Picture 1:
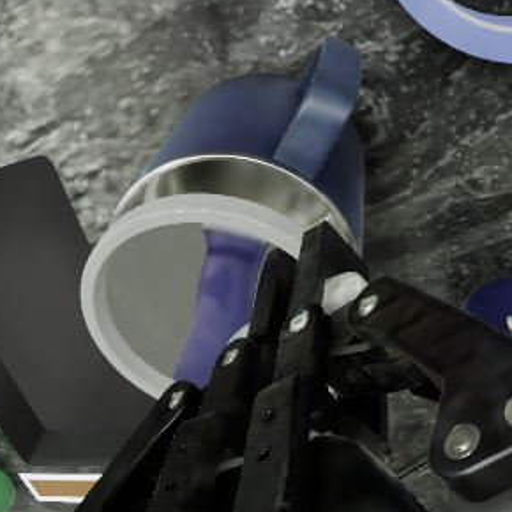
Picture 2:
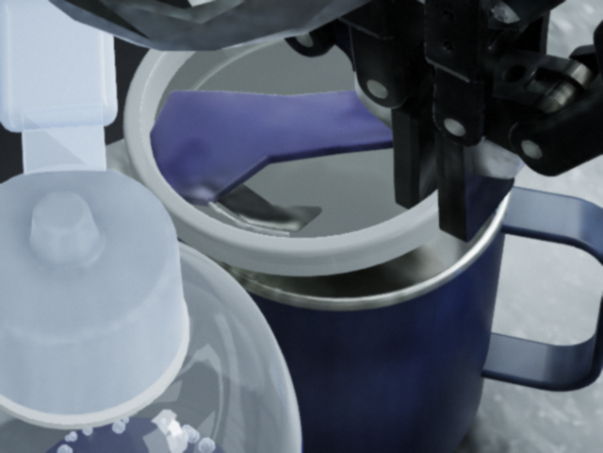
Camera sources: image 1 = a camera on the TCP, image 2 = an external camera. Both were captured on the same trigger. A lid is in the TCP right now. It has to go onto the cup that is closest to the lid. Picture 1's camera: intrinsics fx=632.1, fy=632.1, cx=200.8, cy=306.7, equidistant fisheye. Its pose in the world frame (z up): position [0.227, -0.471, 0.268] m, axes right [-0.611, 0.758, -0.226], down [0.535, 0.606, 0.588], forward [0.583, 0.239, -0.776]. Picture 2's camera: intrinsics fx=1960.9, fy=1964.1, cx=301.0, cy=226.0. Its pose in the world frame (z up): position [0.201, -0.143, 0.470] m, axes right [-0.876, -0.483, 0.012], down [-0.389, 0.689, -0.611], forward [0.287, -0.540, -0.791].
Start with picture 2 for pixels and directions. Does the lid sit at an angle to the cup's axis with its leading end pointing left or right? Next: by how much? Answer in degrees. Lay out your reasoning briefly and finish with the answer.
Leading end at [312, 127]
10 mm back along its center line: [309, 99]
If it were straight, that would be at [313, 100]
The difference has a component of 3.5 px left
At about 4.21 px/mm, that's 3.5 / 4.21 = 0.8 mm
Its back end leans asin(0.8 / 10) = 5° that way, so its leading end points right
Answer: Right, 5°
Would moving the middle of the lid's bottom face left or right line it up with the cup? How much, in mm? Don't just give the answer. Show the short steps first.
Leading end at [312, 127], cup at [337, 159]
Gap along the axis ≈ 12.4 mm
Pushed straight on, it lands at [311, 160]
Its miss has a component of 25.3 px left
Scale that way ≈ 4.05 px/mm
Offset = 25.3 / 4.05 = 6.2 mm
Answer: Right, 6.2 mm
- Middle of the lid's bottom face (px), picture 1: [219, 313]
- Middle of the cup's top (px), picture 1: [229, 276]
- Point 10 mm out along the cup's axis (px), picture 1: [223, 293]
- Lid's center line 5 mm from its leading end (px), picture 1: [215, 323]
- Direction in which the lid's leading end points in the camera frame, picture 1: [0.25, -0.65, 0.72]
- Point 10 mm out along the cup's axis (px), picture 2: [338, 132]
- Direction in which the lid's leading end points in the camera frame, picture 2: [0.07, 0.62, 0.78]
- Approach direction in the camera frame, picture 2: [-0.01, 0.61, 0.79]
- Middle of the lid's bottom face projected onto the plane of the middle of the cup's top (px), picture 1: [226, 291]
